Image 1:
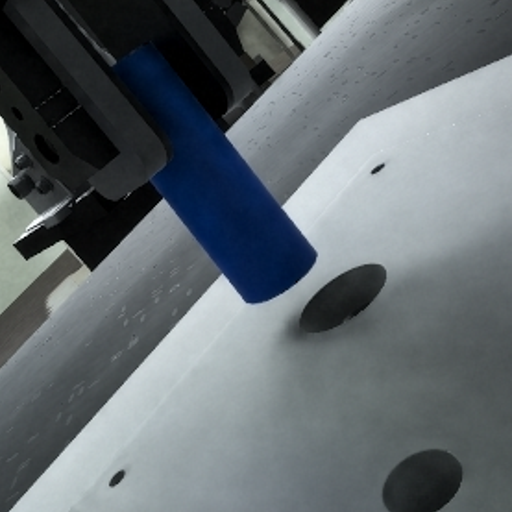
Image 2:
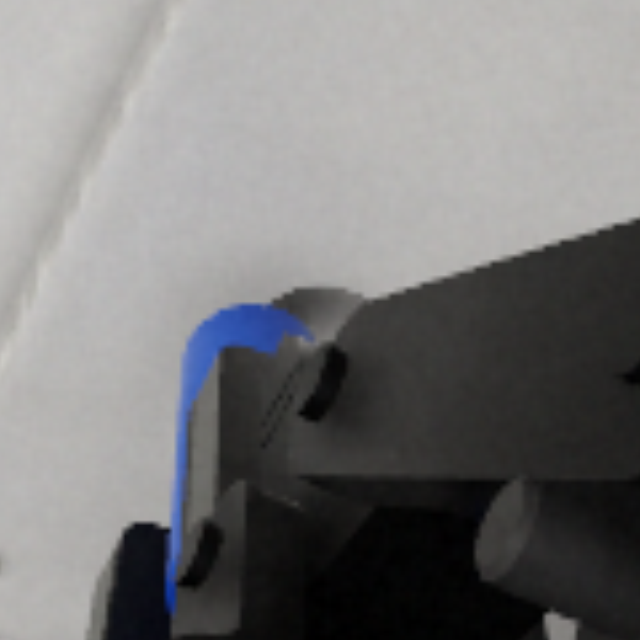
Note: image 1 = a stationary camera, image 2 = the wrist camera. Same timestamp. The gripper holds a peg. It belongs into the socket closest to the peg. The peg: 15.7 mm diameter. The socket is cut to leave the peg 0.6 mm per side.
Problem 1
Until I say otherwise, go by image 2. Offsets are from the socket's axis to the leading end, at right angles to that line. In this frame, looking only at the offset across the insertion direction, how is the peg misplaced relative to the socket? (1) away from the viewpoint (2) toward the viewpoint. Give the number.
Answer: 2
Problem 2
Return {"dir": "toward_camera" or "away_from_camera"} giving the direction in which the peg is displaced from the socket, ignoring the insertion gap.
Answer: {"dir": "toward_camera"}
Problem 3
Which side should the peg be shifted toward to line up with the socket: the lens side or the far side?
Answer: the far side
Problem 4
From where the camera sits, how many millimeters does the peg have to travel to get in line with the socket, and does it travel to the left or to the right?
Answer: 7.9 mm, to the right
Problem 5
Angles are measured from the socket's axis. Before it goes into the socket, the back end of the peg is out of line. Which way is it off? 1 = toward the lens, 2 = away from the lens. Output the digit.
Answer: 1
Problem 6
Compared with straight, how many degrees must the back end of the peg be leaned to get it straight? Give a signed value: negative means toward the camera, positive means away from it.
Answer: +4°
